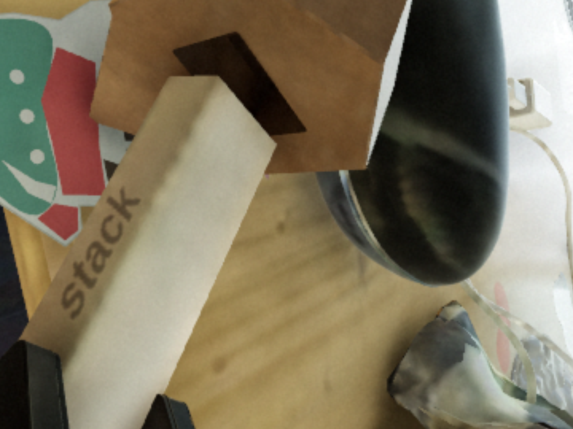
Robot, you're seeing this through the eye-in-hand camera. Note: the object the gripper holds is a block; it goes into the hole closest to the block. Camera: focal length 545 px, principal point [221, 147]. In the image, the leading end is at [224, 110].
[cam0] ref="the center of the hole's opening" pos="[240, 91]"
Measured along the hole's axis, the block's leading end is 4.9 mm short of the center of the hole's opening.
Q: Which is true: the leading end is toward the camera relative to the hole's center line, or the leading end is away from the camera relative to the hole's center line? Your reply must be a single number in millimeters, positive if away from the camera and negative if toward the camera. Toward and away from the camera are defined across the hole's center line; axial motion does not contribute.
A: 2
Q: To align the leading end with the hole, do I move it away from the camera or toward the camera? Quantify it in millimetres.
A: Toward, 2 mm
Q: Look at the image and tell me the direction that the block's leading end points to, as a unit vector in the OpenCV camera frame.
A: [0.42, -0.84, 0.36]
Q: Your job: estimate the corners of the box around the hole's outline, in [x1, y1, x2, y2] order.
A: [170, 30, 308, 139]
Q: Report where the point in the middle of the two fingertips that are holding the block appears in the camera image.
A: [71, 412]
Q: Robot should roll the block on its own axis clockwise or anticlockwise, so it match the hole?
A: anticlockwise
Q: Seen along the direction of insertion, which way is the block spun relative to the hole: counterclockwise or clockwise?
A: It's spun clockwise.
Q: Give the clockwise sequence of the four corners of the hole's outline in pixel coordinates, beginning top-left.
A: [170, 50], [237, 30], [308, 131], [242, 139]
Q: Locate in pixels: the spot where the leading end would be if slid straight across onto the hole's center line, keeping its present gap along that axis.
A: [231, 108]
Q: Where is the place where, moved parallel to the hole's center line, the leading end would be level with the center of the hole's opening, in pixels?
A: [233, 94]
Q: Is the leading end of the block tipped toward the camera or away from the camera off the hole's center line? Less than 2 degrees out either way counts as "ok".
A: Toward
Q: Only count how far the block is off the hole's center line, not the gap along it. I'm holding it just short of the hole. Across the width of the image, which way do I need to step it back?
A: To the right.
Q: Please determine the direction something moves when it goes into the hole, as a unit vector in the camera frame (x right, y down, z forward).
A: [0.40, -0.76, 0.51]
